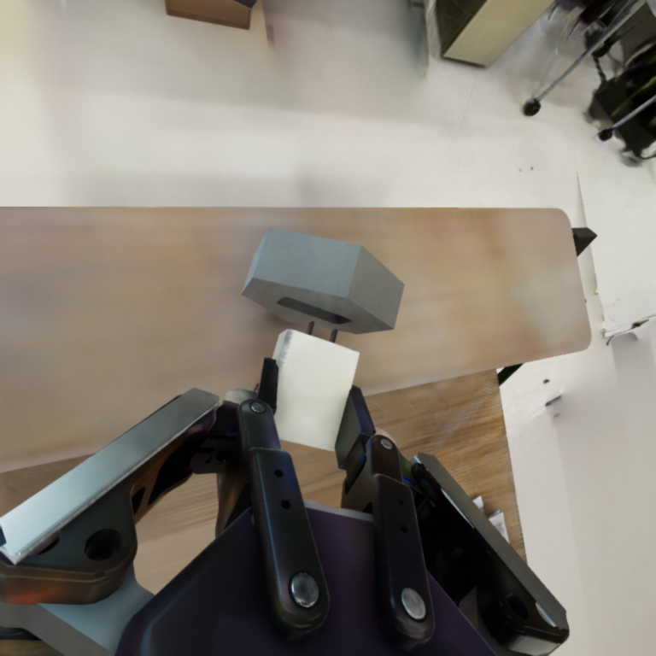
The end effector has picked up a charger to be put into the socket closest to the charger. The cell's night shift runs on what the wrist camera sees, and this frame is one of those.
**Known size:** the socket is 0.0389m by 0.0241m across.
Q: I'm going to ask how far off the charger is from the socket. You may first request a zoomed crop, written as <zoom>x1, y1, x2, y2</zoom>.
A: <zoom>230, 250, 490, 510</zoom>
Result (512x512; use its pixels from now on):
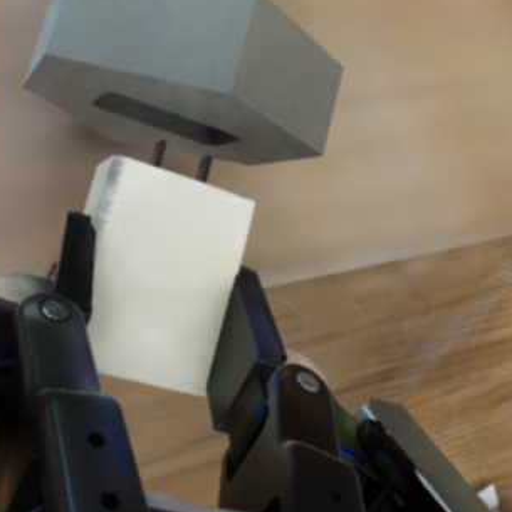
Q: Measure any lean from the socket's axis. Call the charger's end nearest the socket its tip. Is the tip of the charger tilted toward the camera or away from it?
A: away
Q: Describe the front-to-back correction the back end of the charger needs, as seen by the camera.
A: Leaning away from the camera
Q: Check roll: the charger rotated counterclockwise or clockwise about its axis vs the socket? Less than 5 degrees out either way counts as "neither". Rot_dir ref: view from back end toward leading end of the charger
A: neither
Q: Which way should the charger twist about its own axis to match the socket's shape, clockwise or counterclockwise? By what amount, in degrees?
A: clockwise, 2 degrees
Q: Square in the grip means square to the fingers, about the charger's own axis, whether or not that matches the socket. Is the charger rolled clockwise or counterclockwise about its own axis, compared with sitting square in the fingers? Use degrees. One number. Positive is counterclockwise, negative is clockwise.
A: -1
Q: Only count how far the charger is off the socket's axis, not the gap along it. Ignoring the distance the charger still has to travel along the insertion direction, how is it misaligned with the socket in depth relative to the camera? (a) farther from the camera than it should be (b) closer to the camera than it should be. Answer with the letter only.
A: b
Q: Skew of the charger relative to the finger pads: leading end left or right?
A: left
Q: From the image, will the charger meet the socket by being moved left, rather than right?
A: Yes
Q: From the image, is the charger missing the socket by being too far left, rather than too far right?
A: No
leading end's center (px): (184, 149)
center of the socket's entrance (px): (165, 121)
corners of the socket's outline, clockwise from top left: (88, 104), (109, 90), (246, 139), (211, 147)
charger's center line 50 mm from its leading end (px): (131, 346)
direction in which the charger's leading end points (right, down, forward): [0.25, -0.94, 0.23]
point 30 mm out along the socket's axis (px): (135, 228)
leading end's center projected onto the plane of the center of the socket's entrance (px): (192, 120)
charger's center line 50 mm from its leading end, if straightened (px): (130, 344)
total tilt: 3 degrees
